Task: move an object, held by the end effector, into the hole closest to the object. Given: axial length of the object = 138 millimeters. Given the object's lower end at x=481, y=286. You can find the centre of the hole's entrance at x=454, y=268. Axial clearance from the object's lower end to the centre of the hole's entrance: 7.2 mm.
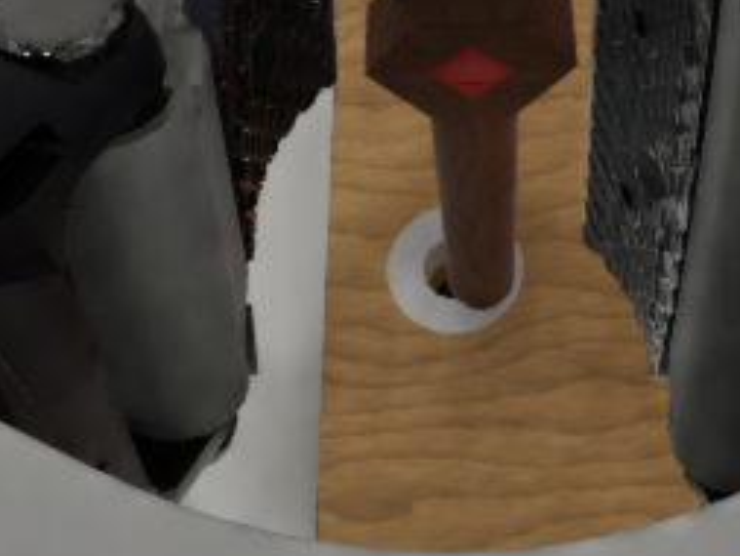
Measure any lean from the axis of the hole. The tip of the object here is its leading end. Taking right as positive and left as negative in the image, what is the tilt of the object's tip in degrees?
-2°
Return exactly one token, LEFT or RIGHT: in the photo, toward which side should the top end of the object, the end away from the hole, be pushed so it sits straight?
LEFT
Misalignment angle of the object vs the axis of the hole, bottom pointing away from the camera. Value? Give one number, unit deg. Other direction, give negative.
-6
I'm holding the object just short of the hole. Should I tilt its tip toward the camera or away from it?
Away from the camera.
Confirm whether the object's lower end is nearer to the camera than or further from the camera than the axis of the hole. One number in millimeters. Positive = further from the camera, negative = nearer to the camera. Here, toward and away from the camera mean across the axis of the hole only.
-6.3
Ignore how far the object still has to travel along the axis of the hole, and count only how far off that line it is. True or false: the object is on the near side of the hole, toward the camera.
True
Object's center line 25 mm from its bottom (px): x=478, y=223
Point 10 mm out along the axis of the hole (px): x=451, y=251
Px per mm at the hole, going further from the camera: 5.3
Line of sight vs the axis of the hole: 17°
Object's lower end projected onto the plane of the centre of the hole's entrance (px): x=482, y=298
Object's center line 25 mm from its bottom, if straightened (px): x=475, y=240
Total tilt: 6°
